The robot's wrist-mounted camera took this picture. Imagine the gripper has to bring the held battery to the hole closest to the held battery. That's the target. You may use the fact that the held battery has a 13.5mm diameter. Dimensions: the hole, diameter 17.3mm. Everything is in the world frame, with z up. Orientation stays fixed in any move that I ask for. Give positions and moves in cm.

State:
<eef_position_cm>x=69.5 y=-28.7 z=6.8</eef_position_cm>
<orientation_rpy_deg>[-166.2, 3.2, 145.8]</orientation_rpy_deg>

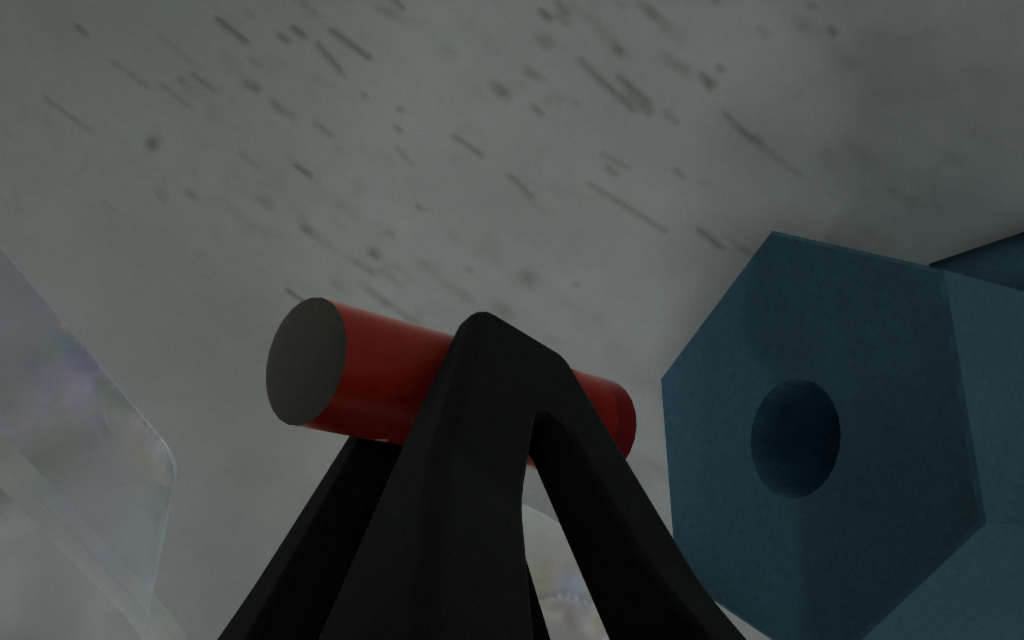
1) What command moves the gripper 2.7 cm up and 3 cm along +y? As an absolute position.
x=69.5 y=-25.7 z=9.5
